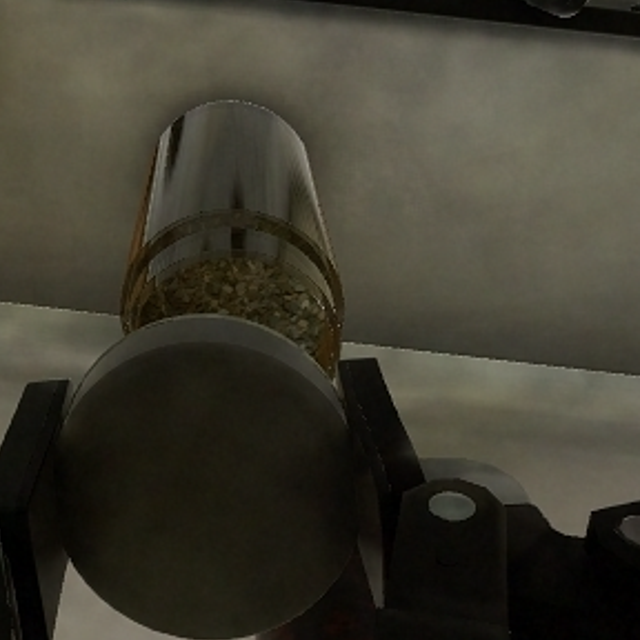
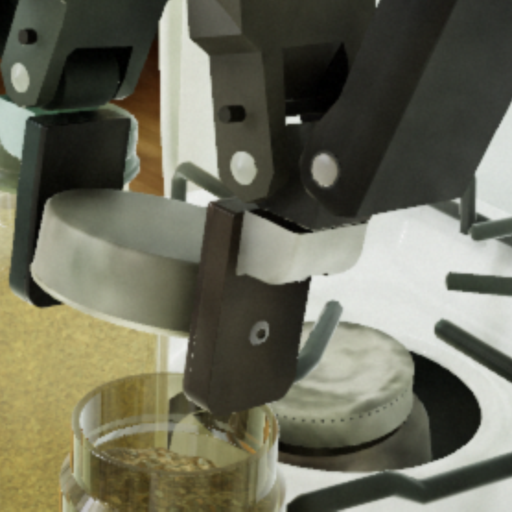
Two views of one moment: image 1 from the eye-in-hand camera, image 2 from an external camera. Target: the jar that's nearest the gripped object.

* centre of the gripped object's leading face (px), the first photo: [206, 453]
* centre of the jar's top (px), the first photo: [231, 348]
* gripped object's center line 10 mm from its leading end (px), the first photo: [205, 484]
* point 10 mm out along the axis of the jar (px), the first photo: [232, 379]
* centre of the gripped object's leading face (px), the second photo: [150, 294]
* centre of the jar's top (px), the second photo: [174, 420]
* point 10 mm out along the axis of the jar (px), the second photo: [175, 372]
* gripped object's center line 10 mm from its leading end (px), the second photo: [161, 243]
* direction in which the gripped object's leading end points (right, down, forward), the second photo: [-0.19, 0.96, 0.22]
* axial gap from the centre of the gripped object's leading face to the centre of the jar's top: 25 mm
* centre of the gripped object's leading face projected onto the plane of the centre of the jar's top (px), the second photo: [147, 415]
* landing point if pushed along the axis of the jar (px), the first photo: [209, 363]
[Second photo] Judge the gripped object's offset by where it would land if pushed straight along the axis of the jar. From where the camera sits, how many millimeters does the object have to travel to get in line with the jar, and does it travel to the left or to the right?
5 mm, to the right
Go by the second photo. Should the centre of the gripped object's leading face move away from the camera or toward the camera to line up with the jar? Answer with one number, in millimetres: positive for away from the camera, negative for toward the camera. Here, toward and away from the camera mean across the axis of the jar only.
-1
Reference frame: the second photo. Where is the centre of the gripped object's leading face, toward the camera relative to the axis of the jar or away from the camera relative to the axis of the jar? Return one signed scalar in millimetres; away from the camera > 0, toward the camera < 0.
1
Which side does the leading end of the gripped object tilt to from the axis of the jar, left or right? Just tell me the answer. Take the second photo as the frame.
left
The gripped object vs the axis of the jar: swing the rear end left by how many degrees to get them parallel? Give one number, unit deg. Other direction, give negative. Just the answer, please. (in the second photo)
10
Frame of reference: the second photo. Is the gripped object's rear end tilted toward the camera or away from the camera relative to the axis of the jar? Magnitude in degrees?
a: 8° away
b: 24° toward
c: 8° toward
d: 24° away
a
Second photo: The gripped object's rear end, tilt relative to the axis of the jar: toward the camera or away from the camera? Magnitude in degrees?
away, 8°
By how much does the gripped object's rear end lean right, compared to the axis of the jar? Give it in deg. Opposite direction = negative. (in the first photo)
0
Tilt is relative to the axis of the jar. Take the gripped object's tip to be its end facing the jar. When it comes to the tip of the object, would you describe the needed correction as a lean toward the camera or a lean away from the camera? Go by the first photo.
Toward
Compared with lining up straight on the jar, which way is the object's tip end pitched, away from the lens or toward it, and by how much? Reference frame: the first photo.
Away from the lens, 13°
